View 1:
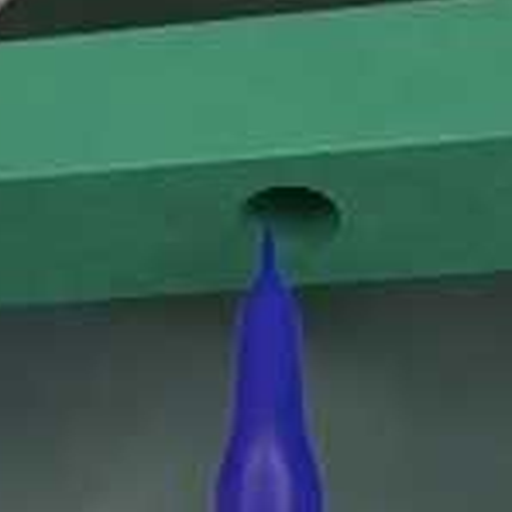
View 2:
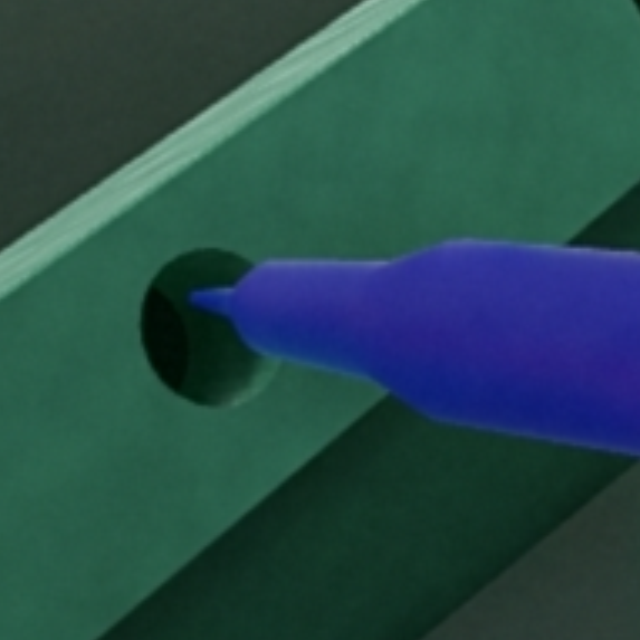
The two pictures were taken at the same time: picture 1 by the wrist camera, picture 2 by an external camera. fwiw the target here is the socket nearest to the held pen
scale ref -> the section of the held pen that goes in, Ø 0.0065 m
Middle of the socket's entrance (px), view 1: [288, 220]
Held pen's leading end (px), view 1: [268, 229]
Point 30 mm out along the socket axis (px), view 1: [284, 476]
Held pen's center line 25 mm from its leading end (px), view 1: [268, 470]
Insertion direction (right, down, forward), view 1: [0.02, -0.82, 0.57]
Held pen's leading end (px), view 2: [195, 298]
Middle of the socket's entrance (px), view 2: [214, 327]
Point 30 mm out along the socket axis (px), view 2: [458, 272]
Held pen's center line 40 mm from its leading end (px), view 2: [618, 350]
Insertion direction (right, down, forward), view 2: [-0.62, 0.09, 0.78]
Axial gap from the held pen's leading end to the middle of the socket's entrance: 3.6 mm
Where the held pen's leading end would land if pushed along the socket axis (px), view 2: [171, 304]
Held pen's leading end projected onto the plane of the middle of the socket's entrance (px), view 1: [268, 202]
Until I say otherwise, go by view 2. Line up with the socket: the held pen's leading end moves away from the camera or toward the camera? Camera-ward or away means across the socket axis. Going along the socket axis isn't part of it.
Away
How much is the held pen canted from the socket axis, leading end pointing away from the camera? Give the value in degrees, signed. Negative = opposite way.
-4
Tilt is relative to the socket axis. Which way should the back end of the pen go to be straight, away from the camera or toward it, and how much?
Toward the camera, 4 degrees.
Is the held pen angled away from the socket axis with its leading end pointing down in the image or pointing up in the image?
Up
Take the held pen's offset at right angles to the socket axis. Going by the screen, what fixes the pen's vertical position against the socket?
Bring it lower
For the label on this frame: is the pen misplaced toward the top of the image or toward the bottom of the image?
Top
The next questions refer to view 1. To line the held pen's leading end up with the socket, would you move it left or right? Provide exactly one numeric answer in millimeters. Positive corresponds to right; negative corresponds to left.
2.1
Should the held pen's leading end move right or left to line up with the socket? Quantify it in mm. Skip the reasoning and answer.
Right, 2.1 mm
